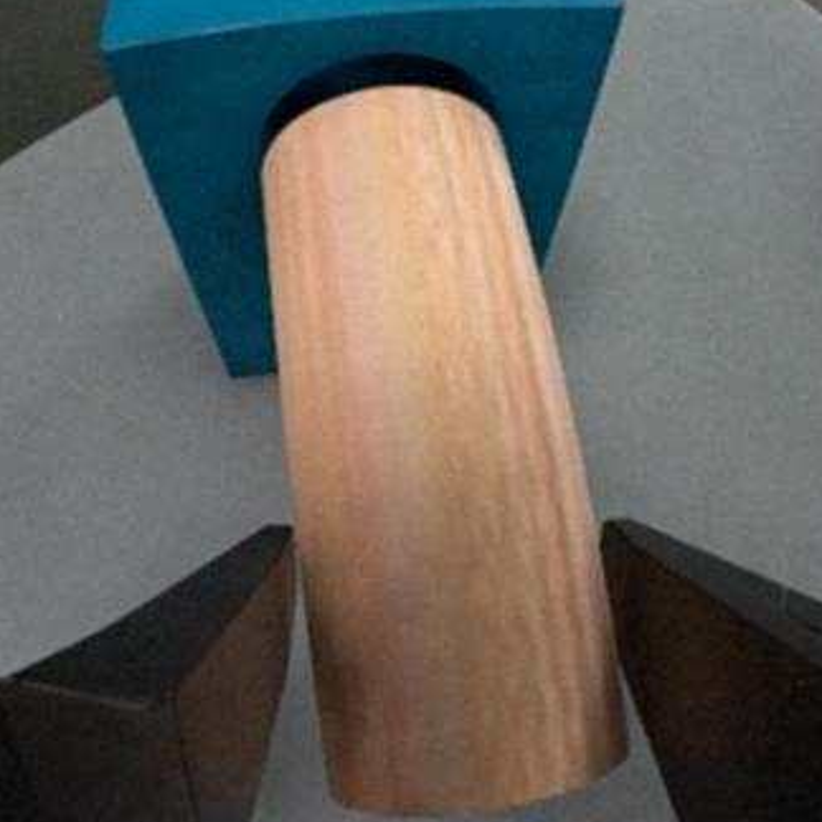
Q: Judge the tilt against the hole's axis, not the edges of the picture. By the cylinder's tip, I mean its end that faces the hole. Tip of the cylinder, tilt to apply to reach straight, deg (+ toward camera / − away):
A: -5°
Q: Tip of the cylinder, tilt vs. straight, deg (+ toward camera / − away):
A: 5°
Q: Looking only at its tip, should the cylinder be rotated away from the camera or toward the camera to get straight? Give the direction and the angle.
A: Away from the camera, 5°
